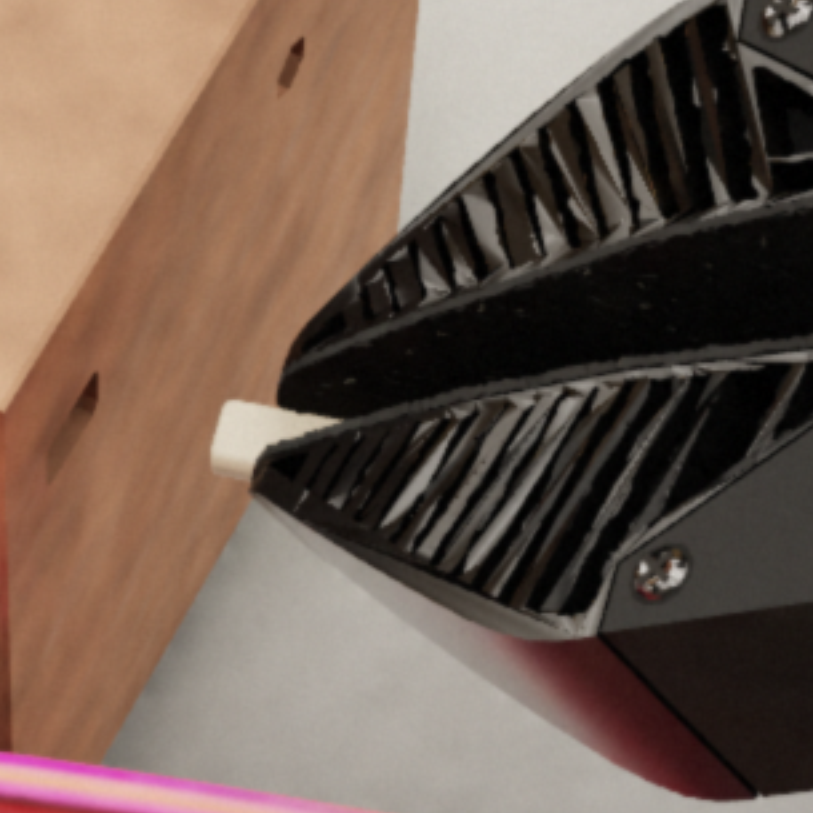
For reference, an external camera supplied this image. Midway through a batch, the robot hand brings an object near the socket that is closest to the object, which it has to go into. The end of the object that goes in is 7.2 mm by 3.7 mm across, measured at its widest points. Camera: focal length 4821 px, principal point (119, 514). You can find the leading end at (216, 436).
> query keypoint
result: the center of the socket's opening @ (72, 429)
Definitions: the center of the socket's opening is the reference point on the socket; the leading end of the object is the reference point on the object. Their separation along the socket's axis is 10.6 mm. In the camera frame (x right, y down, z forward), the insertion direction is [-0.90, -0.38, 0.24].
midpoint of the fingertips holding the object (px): (283, 452)
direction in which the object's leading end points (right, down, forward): [-0.97, -0.19, 0.15]

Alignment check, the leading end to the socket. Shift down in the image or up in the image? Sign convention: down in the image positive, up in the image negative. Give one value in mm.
+4.3

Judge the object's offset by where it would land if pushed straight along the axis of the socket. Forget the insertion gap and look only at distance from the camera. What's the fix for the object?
Move it toward the camera.

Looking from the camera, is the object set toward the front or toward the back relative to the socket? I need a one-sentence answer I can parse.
It is set toward the back.

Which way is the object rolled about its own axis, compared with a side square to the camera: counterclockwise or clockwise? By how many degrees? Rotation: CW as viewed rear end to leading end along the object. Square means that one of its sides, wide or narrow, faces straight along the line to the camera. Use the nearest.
32.3° clockwise

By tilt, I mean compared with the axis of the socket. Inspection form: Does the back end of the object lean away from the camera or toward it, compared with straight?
The back end leans 4.8° away from the camera.

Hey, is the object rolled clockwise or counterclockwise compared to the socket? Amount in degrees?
1.1° counterclockwise

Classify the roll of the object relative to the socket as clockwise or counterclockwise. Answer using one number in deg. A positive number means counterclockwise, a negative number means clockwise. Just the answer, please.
+1.1
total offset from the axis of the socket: 8.6 mm
